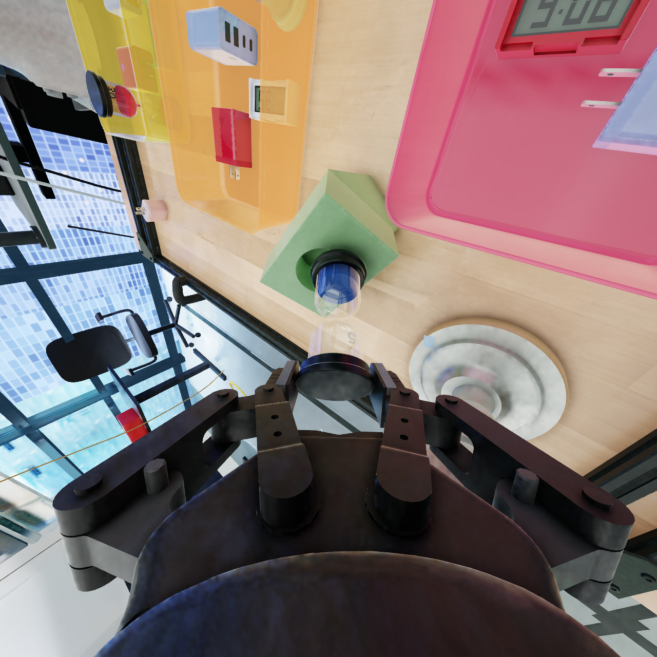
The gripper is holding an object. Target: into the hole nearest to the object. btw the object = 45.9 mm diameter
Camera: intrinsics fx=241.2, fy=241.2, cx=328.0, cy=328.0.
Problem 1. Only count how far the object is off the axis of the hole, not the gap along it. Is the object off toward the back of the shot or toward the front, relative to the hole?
Toward the front
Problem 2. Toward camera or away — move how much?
8.2 mm away from the camera.
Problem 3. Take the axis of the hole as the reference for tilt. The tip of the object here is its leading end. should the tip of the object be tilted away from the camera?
yes
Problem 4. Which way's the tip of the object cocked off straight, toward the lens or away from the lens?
Toward
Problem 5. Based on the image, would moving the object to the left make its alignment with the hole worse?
No
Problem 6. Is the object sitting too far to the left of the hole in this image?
No
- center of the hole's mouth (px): x=322, y=272
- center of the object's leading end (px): x=338, y=271
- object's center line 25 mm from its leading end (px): x=337, y=293
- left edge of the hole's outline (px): x=295, y=270
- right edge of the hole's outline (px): x=349, y=274
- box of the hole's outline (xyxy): [295, 248, 350, 293]
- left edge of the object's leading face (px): x=310, y=270
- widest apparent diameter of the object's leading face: 55 px
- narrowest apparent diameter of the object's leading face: 43 px
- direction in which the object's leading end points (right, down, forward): [0.05, -0.81, 0.59]
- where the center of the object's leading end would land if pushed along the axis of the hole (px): x=338, y=265
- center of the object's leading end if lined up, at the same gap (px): x=322, y=278
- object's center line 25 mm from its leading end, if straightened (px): x=337, y=291
